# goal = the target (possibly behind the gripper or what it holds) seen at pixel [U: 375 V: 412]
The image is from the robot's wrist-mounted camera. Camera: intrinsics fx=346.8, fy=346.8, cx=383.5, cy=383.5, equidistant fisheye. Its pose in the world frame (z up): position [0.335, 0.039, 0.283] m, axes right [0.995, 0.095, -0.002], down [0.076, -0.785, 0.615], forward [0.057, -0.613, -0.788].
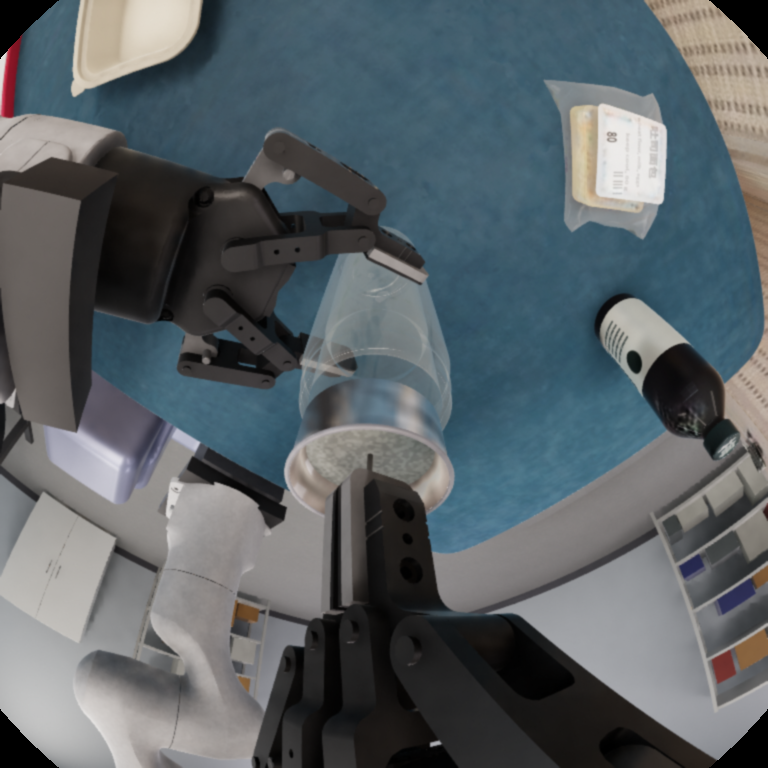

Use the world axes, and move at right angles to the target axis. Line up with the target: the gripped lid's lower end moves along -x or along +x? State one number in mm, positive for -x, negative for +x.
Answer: -1.7

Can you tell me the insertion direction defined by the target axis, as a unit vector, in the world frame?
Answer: [0.00, 0.00, -1.00]

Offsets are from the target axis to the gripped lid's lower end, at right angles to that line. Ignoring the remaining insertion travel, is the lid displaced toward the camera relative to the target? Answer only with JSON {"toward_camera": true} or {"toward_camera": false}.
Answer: {"toward_camera": true}

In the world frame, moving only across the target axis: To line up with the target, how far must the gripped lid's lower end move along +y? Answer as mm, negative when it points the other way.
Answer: -7.8

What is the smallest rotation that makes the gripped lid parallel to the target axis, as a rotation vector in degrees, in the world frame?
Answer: [0, 0, 0]

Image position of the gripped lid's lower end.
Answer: (371, 434)

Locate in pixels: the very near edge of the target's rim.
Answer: (377, 354)

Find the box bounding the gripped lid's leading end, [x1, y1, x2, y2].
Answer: [302, 377, 440, 476]

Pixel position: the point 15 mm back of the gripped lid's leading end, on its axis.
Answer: (369, 468)

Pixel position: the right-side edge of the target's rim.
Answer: (442, 414)

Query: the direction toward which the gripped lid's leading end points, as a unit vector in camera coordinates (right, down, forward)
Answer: [0.01, -0.61, 0.79]

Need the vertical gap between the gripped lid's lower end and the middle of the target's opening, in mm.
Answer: 19.7 mm

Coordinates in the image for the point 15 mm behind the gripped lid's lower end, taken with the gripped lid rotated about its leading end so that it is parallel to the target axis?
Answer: (369, 468)

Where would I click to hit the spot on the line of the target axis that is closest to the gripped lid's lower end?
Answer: (374, 449)

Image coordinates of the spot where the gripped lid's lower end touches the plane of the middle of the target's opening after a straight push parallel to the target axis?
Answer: (372, 396)
